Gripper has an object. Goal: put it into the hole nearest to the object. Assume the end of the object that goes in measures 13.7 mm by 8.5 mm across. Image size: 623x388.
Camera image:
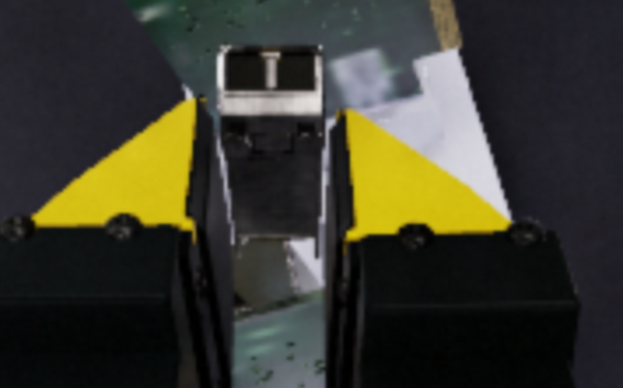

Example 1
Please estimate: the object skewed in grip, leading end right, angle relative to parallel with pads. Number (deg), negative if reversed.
0

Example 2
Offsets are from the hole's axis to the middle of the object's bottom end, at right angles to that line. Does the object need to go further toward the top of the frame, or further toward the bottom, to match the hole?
Further toward the bottom

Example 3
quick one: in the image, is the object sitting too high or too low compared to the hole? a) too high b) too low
a

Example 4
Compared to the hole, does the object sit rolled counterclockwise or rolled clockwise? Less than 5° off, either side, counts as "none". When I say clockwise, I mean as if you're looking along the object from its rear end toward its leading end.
clockwise

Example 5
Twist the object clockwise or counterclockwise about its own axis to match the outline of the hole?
counterclockwise

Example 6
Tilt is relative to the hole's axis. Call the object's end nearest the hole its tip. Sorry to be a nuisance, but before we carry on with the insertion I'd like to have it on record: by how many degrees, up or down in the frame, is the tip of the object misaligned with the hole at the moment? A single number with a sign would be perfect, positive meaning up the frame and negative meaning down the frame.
-5°

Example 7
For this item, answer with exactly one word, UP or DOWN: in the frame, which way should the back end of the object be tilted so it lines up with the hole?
DOWN

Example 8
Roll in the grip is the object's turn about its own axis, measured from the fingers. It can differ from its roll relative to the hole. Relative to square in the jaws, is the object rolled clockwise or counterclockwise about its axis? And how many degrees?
0°

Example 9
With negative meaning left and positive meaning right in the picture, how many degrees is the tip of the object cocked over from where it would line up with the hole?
-11°

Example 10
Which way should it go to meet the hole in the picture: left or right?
Left

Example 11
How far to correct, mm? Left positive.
7 mm
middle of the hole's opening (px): (246, 272)
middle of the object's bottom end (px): (277, 235)
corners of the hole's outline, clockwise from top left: (200, 255), (280, 232), (293, 290), (212, 313)
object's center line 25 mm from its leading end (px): (275, 173)
